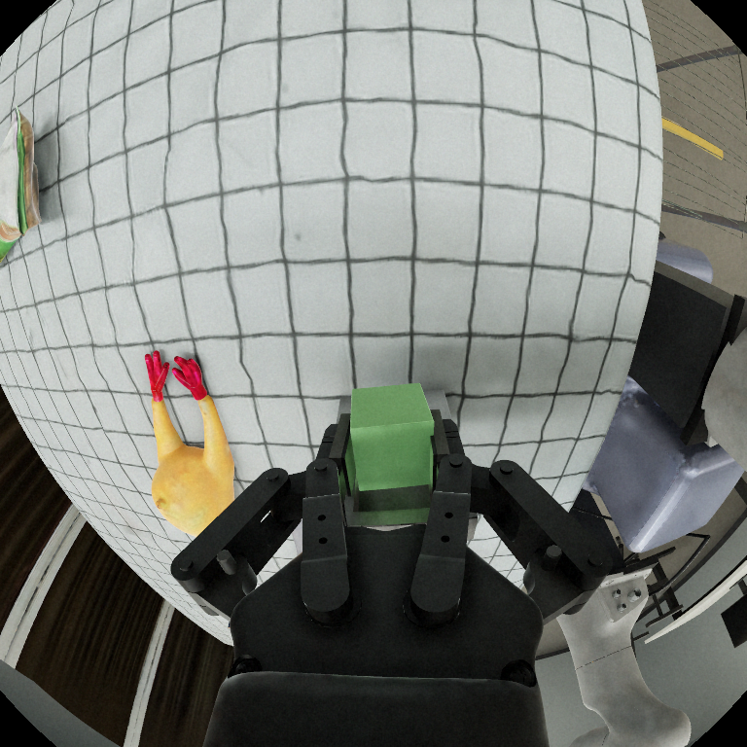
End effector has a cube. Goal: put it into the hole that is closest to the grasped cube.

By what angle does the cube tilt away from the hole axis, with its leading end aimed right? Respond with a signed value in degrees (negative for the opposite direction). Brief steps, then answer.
Leading end at (392, 463)
30 mm back along its center line: (389, 413)
If it were straight, that would be at (388, 417)
The difference has a component of 1.1 px right
At about 2.18 px/mm, that's 1.1 / 2.18 = 0.5 mm
Its rear end leans asin(0.5 / 30) = 1° that way, so its leading end points left
So: -1

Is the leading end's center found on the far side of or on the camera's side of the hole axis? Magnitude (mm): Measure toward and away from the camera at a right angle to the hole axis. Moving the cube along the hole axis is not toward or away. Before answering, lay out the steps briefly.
Leading end at (392, 463), hole at (392, 478)
Gap along the axis ≈ 6.6 mm
Pushed straight in, it lands at (393, 472)
Its miss has a component of 6.2 px away from the camera
Scale that way ≈ 1.41 px/mm
Offset = 6.2 / 1.41 = 4.4 mm
So: Far side, 4.4 mm

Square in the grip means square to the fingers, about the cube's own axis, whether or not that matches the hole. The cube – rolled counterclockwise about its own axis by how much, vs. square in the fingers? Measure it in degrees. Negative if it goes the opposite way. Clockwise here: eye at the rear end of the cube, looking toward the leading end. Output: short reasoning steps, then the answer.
Across its leading end, its midline runs from (359, 466) to (426, 460)
Square in the fingers, that would run from (359, 464) to (427, 462)
So it's rolled about 6° counterclockwise
So: 6

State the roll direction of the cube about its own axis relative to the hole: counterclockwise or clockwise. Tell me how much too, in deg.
Counterclockwise, 3°

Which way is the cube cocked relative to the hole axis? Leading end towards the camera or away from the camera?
Towards

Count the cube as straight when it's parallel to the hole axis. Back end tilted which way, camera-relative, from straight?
Away from the camera.

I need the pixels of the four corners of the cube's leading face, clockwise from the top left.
(359, 445), (421, 439), (433, 484), (359, 491)

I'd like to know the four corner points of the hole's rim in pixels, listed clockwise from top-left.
(357, 454), (426, 449), (434, 507), (353, 512)

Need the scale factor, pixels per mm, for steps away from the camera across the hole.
1.4

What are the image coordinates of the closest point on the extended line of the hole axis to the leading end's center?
(391, 470)

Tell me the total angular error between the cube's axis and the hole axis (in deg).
6°
